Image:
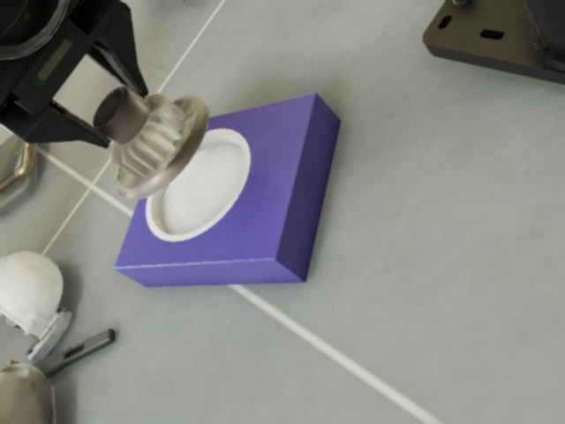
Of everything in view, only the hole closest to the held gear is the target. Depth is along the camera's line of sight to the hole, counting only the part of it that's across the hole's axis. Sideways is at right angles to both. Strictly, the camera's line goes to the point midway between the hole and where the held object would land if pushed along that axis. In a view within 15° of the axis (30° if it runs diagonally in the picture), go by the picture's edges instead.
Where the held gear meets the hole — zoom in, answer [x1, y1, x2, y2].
[50, 0, 330, 280]
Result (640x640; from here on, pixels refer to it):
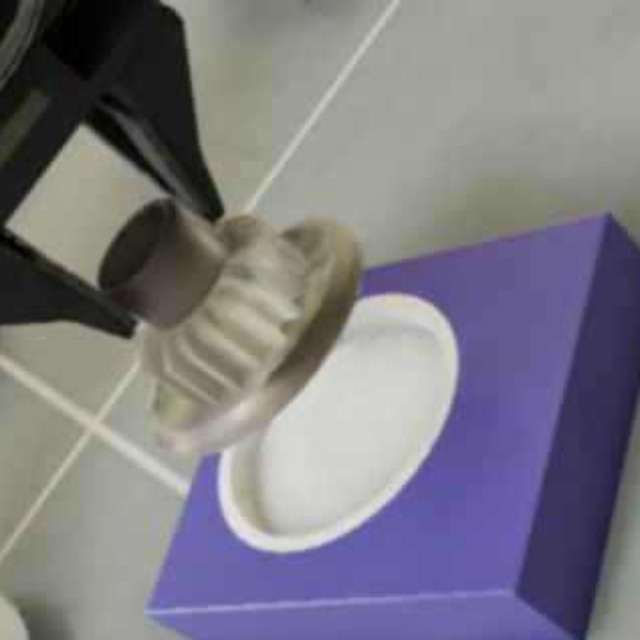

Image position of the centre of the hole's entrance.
[332, 418]

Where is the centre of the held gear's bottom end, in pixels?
[262, 343]

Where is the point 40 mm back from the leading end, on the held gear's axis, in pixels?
[150, 255]

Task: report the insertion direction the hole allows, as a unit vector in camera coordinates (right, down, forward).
[0.56, 0.47, 0.69]

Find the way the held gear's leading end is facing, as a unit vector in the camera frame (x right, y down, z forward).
[0.63, 0.52, 0.58]

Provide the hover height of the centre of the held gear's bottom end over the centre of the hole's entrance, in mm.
40 mm

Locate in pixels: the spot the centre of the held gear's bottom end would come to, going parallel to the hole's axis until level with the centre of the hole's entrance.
[353, 415]

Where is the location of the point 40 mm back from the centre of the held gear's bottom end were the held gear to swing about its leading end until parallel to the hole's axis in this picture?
[157, 261]

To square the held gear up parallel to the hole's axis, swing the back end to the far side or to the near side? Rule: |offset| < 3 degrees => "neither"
near side

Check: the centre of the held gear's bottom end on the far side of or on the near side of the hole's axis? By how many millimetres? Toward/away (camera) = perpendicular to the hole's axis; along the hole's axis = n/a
near side, 7 mm

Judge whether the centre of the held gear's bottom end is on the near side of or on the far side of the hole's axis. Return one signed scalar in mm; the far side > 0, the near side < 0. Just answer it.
-7
